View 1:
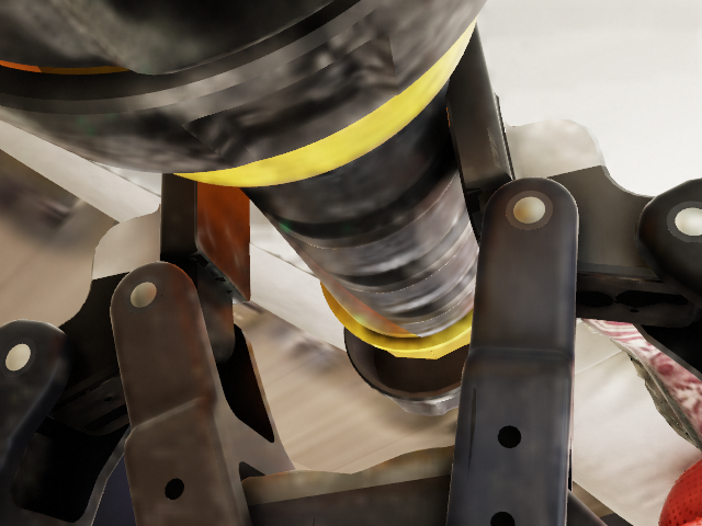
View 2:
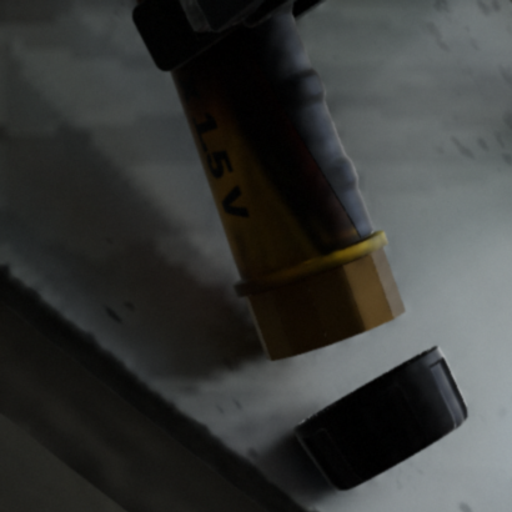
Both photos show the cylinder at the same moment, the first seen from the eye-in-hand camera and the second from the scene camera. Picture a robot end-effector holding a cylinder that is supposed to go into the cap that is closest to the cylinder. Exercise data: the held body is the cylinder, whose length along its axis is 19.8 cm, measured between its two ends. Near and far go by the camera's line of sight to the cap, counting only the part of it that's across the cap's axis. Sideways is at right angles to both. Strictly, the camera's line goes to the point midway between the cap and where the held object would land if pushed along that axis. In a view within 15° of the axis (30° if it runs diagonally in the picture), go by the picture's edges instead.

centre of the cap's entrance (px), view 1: (421, 321)
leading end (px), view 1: (421, 284)
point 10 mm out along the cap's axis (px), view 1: (414, 308)
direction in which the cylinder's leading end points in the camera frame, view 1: [0.23, 0.30, 0.93]
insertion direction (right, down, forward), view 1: [0.28, 0.47, 0.84]
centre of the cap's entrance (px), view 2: (364, 386)
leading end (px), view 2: (336, 335)
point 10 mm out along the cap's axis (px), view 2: (348, 358)
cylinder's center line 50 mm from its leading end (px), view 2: (281, 184)
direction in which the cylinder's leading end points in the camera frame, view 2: [0.33, 0.93, 0.12]
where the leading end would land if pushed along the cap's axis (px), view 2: (365, 385)
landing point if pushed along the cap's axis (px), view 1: (433, 309)
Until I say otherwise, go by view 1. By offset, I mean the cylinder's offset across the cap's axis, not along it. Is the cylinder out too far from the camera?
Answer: Yes
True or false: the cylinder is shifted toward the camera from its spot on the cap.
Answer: False
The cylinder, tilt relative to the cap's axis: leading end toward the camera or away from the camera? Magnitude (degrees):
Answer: away, 11.4 deg
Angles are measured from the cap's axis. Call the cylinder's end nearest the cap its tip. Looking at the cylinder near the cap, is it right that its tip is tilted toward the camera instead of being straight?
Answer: No
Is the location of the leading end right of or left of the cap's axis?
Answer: right
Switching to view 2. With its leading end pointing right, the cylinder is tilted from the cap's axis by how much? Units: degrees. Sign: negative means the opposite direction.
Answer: -10.0
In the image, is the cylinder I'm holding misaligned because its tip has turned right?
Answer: No
